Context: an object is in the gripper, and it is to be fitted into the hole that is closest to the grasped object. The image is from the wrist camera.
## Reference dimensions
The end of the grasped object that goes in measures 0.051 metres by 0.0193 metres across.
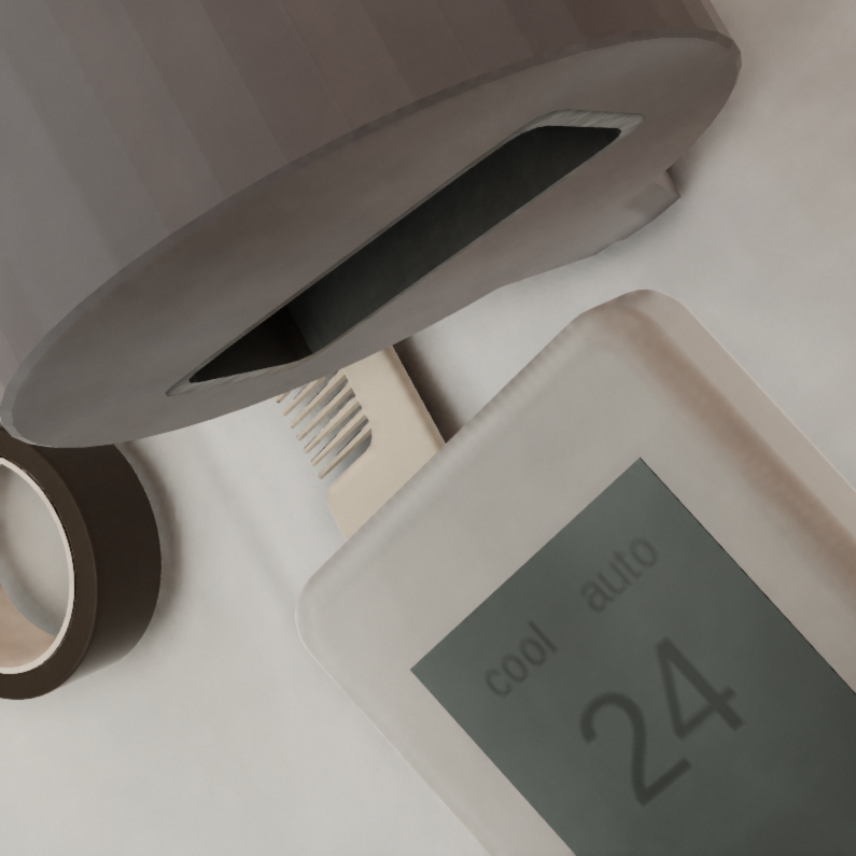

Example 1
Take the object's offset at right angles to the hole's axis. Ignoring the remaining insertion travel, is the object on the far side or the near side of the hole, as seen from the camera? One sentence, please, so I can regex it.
It is on the near side.
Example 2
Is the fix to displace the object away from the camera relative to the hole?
Yes
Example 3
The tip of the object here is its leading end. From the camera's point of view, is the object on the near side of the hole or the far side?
The near side.
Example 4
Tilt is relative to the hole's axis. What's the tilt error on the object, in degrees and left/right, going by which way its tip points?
13° left
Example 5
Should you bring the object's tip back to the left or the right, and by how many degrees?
The right, 13°
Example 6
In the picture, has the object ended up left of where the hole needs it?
Yes
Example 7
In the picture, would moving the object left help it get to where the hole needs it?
No
